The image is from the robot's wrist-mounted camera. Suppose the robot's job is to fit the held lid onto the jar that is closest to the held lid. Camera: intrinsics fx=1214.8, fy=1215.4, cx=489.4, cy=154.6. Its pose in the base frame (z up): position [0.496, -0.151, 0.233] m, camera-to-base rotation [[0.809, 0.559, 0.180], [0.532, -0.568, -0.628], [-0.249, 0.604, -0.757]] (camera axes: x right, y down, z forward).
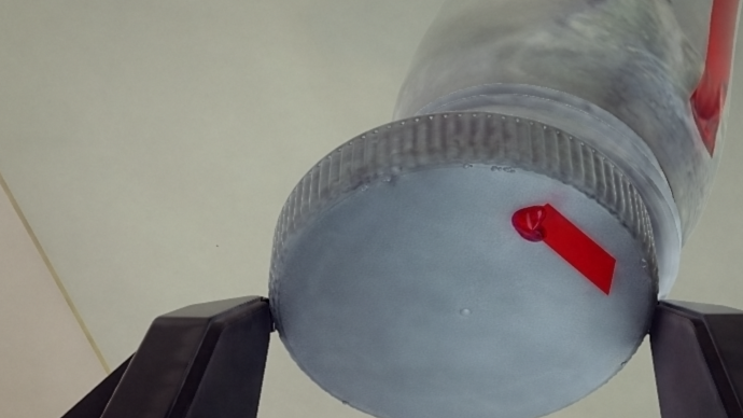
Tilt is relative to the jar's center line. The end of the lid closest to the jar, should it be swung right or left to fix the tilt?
It should be swung right.
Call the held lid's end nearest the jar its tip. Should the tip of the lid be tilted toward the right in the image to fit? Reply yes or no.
yes
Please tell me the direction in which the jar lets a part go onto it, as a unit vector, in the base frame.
[0.00, 0.00, -1.00]
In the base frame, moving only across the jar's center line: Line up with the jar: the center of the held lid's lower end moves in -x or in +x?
+x
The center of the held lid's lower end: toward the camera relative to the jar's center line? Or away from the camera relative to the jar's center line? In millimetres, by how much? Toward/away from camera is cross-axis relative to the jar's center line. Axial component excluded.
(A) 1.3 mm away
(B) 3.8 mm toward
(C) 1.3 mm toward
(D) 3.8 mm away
B
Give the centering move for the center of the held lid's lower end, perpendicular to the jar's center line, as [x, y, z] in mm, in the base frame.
[7.0, -1.7, 0.0]
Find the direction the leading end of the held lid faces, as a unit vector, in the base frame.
[-0.24, -0.15, -0.96]
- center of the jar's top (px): [518, 242]
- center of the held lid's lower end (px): [463, 260]
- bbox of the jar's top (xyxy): [373, 117, 669, 349]
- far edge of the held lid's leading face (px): [423, 383]
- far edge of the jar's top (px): [480, 338]
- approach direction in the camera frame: [0.25, -0.60, 0.76]
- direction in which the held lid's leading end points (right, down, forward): [-0.03, -0.62, 0.78]
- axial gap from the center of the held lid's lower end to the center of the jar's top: 10.8 mm
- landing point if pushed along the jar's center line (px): [484, 209]
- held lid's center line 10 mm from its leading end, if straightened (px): [443, 313]
